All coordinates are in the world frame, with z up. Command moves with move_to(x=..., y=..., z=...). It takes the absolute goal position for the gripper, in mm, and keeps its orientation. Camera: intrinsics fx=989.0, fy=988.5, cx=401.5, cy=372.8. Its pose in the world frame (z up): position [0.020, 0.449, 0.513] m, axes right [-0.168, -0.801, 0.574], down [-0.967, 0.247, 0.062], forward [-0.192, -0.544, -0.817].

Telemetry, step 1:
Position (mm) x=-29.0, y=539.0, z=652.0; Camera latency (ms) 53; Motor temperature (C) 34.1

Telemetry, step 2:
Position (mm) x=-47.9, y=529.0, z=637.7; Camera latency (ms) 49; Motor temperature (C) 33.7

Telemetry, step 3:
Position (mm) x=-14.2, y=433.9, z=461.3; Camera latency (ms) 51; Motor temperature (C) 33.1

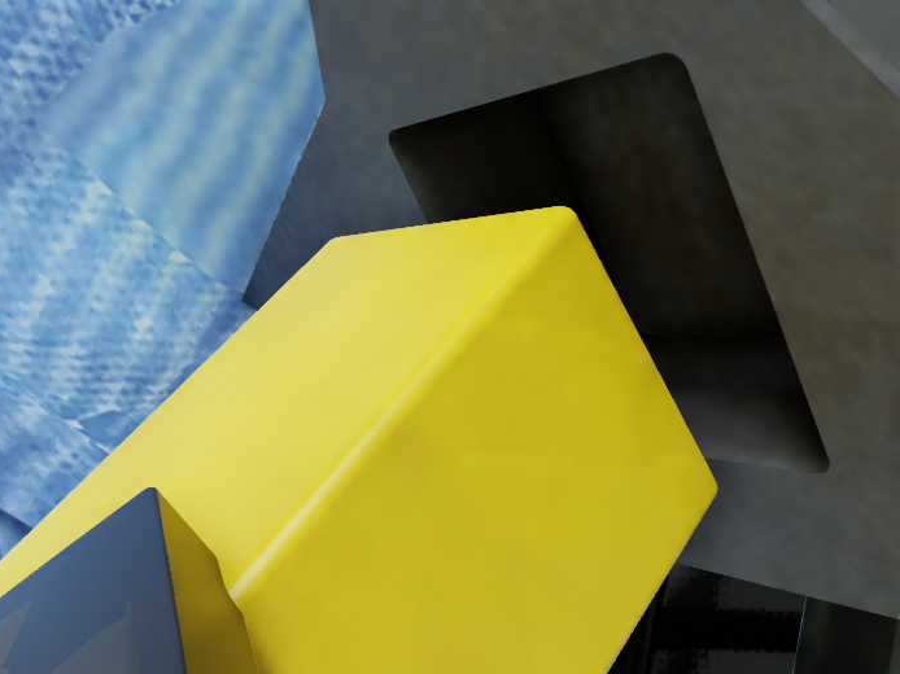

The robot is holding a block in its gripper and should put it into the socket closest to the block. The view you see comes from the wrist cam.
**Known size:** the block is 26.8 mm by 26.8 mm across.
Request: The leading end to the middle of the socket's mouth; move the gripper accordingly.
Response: move_to(x=-9.8, y=429.2, z=465.1)

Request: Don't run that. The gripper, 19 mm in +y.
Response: move_to(x=-14.2, y=452.9, z=461.3)
